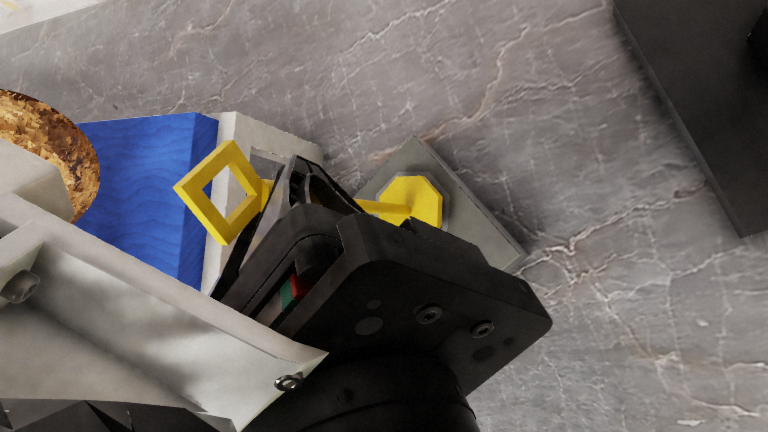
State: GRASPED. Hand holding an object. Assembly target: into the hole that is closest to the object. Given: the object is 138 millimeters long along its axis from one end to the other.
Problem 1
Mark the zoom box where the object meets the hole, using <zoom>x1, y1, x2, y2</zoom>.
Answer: <zoom>180, 92, 520, 432</zoom>
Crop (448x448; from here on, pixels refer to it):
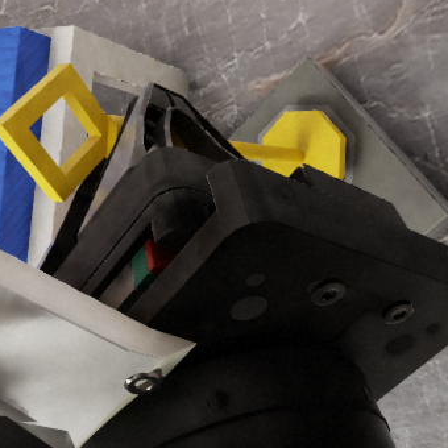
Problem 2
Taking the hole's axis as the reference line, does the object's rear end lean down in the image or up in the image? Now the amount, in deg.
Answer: Down, 5 degrees
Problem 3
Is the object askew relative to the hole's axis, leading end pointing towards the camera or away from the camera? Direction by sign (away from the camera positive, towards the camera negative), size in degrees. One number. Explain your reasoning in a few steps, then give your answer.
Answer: Leading end at (305, 157)
50 mm back along its center line: (231, 149)
If it were straight, that would be at (248, 141)
The difference has a component of 14.9 px away from the camera
At about 2.46 px/mm, that's 14.9 / 2.46 = 6.1 mm
Its rear end leans asin(6.1 / 50) = 7° that way, so its leading end points towards the camera
=> -7
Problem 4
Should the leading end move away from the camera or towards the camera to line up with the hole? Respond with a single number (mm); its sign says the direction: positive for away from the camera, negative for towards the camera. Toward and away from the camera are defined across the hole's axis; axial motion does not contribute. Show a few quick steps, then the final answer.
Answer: Leading end at (305, 157), hole at (303, 157)
Gap along the axis ≈ 4.9 mm
Pushed straight in, it lands at (309, 158)
Its miss has a component of 6.6 px towards the camera
Scale that way ≈ 2.13 px/mm
Offset = 6.6 / 2.13 = 3.1 mm
=> 3.1
